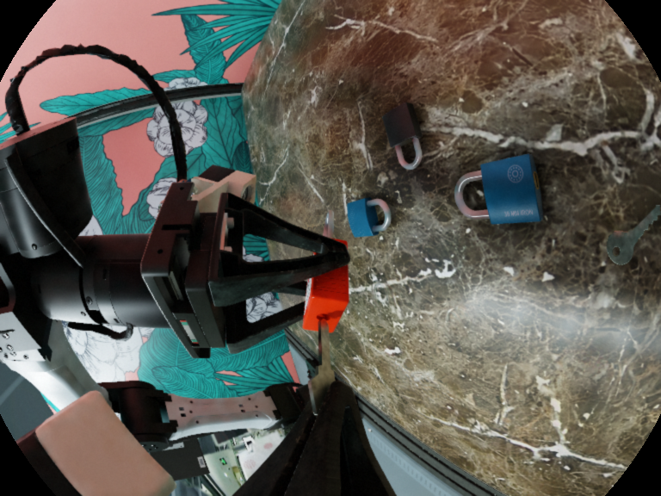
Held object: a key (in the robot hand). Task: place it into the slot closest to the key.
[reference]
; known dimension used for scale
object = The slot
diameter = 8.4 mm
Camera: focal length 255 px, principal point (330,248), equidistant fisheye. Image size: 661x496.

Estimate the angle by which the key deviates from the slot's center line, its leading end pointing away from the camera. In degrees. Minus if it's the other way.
1.1

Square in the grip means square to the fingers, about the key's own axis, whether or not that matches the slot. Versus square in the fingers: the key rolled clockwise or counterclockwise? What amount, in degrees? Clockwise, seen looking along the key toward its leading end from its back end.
Can't tell exactly from this view: probably between 19.0° clockwise and 17.0° counterclockwise. I'd look again from closer, or from another side.

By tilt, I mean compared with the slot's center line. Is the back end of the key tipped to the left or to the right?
right

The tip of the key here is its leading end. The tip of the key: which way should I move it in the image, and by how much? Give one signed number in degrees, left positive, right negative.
-4.0°
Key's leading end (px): (323,319)
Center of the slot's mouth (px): (323,317)
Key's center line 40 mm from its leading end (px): (325,388)
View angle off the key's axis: 60.0°
